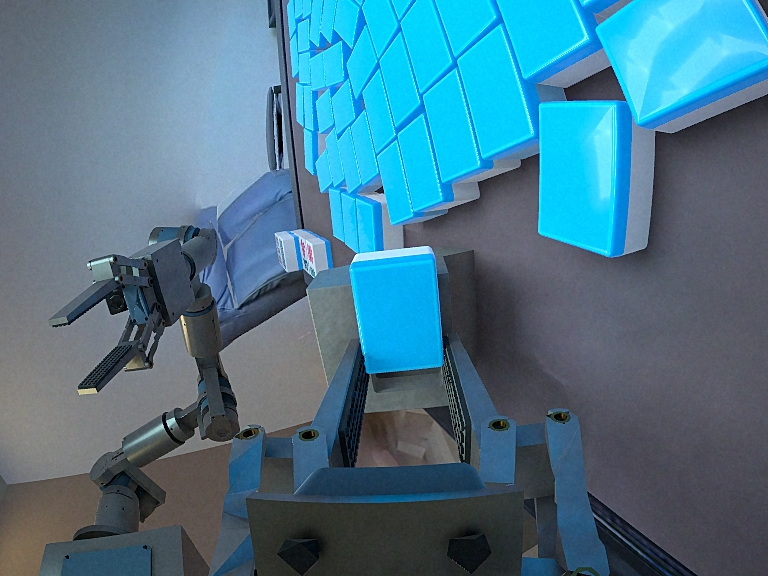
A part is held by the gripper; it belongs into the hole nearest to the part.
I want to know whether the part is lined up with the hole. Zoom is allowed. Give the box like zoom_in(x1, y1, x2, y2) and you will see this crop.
zoom_in(200, 110, 550, 460)
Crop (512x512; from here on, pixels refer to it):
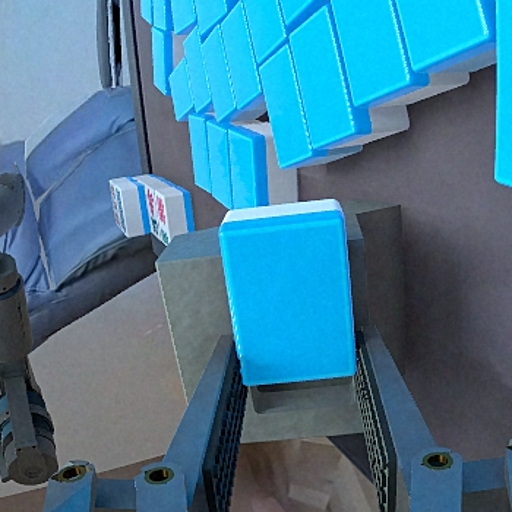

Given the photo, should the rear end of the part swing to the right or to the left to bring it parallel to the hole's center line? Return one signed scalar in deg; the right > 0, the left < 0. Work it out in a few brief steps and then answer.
Leading end at (290, 279)
20 mm back along its center line: (290, 301)
If it were straight, that would be at (288, 303)
The difference has a component of 1.5 px to the right
At about 3.35 px/mm, that's 1.5 / 3.35 = 0.4 mm
Its rear end leans asin(0.4 / 20) = 1° that way, so its leading end points to the left
=> -1

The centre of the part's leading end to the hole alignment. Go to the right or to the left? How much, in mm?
right, 3.2 mm

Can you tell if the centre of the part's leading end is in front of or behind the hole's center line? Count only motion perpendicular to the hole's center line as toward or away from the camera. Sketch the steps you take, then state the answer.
Leading end at (290, 279), hole at (296, 348)
Gap along the axis ≈ 2.4 mm
Pushed straight in, it lands at (290, 277)
Its miss has a component of 70.6 px toward the viewer
Scale that way ≈ 2.66 px/mm
Offset = 70.6 / 2.66 = 26.5 mm
=> in front
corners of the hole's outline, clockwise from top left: (231, 284), (343, 272), (355, 404), (254, 414)
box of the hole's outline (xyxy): [231, 272, 355, 414]
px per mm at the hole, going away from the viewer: 2.5
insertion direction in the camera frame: [0.06, -0.32, 0.95]
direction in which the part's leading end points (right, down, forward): [0.03, -0.29, 0.96]
